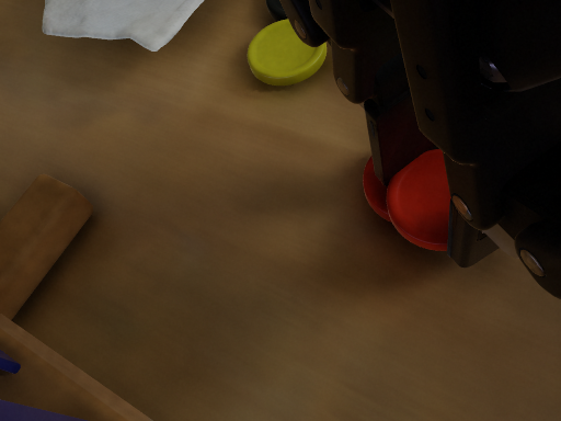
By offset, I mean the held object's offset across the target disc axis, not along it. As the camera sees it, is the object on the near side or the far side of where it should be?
the near side

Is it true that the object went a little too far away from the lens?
No

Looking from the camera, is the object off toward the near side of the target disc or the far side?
Near side

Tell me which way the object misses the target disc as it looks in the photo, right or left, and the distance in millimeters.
Right, 8.9 millimeters

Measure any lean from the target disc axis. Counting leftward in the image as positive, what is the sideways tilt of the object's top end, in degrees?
2°

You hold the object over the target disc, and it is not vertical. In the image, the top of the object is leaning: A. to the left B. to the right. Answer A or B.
A

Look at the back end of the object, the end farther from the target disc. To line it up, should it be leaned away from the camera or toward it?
Away
